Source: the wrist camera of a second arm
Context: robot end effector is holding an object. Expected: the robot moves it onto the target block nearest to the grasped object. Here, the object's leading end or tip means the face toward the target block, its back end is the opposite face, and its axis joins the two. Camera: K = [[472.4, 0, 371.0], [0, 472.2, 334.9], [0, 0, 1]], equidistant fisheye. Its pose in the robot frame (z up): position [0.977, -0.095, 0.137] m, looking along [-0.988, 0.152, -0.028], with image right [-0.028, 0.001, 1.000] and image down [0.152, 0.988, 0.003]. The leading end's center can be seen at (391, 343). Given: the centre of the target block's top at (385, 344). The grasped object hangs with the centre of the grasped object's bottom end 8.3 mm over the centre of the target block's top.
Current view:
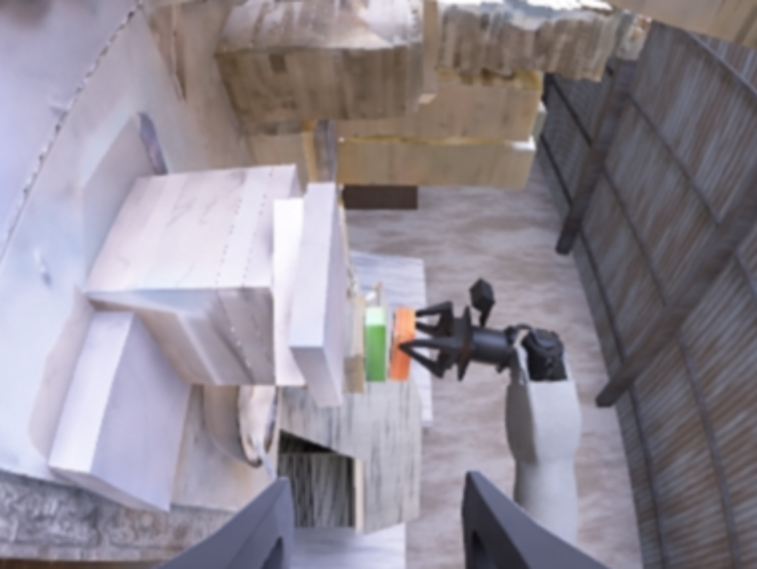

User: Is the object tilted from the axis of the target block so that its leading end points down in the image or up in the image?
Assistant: Up
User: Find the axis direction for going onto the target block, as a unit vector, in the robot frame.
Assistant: [0.00, 0.00, -1.00]
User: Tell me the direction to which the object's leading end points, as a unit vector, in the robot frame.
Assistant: [-0.01, -0.10, -0.99]
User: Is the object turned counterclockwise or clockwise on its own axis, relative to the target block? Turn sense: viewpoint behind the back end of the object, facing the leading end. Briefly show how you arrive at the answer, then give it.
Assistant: Across its leading end, its midline runs from (388, 365) to (394, 319)
Matched to the target block, that would run from (388, 369) to (394, 315)
So it's rolled about 13° counterclockwise
Final answer: Counterclockwise
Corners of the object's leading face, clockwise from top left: (395, 306), (393, 332), (387, 379), (389, 352)
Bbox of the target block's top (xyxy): [385, 306, 386, 382]
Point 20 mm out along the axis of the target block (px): (399, 344)
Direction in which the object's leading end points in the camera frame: [-0.99, -0.10, 0.03]
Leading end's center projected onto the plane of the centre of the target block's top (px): (385, 343)
